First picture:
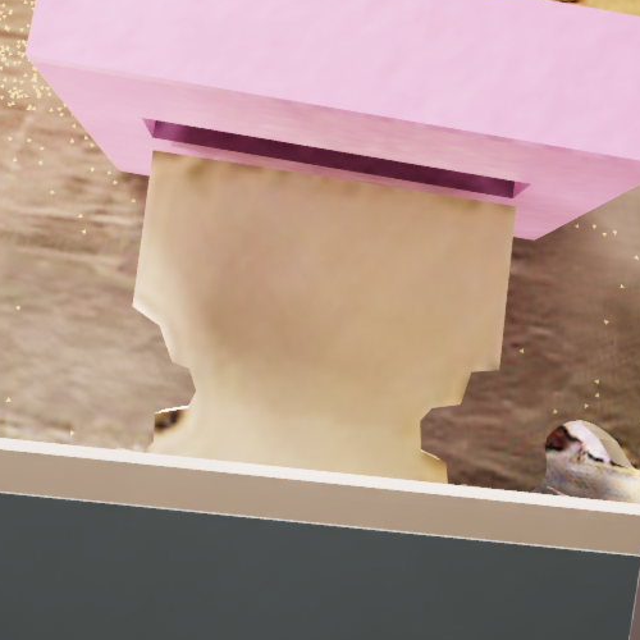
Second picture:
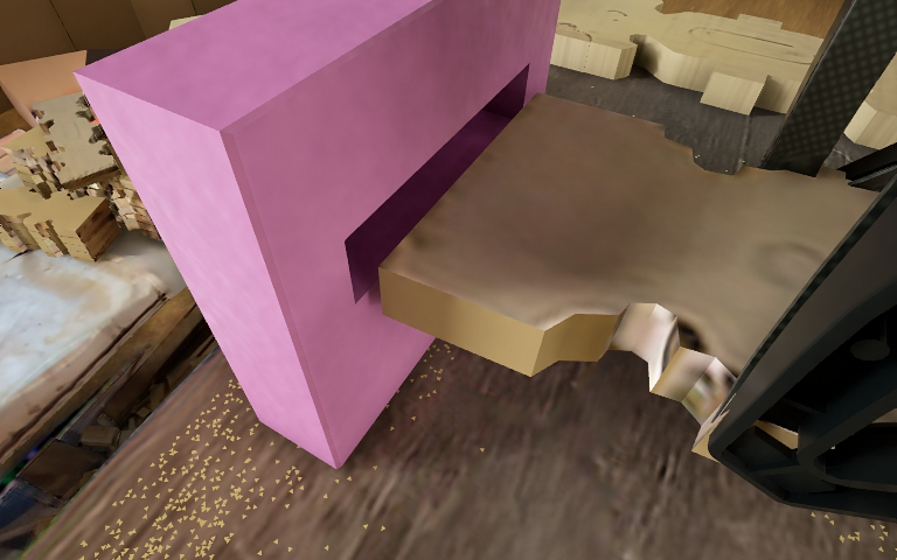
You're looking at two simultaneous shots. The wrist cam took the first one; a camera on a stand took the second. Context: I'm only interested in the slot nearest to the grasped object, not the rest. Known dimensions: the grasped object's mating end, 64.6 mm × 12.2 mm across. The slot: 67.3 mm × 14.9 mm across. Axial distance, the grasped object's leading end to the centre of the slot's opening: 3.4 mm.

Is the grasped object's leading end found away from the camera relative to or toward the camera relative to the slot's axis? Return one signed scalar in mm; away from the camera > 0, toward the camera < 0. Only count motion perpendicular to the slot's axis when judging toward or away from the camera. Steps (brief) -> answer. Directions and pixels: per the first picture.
The first picture: leading end at (334, 183), slot at (336, 160)
The second picture: leading end at (469, 187), slot at (454, 166)
Let g be the gap along the axis, d the offset away from the first picture's camera, and s the offset to the right in the first picture
s ≈ 0.4 mm
In the first picture it looks 4.1 mm out along the axis: 0.98 g + 0.21 d = 4.1
In the second picture it looks 2.8 mm across the axis (down is positive): 0.76 d - 0.65 s = 2.8
Solving: g = 3.3 mm, d = 4.0 mm
=> +4.0
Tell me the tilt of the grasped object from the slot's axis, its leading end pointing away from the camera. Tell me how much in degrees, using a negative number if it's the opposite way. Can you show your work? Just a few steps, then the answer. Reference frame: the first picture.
If it were straight, the grasped object would be seen about 79° from end-on
It's seen about 78° from end-on
Its tail end leans 79 - 78 = 1° toward the camera, so its leading end points away from the camera
=> +1
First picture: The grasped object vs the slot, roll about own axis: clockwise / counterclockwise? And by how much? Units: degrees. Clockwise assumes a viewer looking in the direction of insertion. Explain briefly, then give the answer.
Across its leading end, its midline runs from (157, 155) to (508, 210)
Matched to the slot, that would run from (157, 155) to (509, 210)
So it's rolled about 0°
=> 0°
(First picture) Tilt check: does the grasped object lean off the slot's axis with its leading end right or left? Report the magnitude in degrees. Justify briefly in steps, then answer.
Leading end at (334, 183)
30 mm back along its center line: (310, 348)
If it were straight, that would be at (307, 348)
The difference has a component of 2.4 px right
At about 5.67 px/mm, that's 2.4 / 5.67 = 0.4 mm
Its tail end leans asin(0.4 / 30) = 1° that way, so its leading end points left
=> left, 1°
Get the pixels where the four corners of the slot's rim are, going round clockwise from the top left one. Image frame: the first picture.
(141, 117), (531, 184), (512, 198), (152, 137)
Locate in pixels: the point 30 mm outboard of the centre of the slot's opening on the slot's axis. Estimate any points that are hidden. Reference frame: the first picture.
(308, 327)
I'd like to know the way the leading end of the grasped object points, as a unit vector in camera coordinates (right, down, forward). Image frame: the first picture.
[0.14, -0.98, 0.16]
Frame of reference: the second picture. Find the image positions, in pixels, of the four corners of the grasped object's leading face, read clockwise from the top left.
(535, 91), (528, 138), (382, 314), (376, 265)
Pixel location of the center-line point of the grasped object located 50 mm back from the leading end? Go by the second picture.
(730, 279)
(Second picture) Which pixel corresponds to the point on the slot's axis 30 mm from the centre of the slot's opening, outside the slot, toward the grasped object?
(601, 219)
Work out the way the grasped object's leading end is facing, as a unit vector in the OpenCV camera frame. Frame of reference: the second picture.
[-0.87, -0.37, 0.32]
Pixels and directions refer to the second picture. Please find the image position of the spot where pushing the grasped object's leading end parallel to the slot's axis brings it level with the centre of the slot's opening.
(455, 181)
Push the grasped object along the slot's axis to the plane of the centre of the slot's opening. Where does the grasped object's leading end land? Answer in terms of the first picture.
(337, 165)
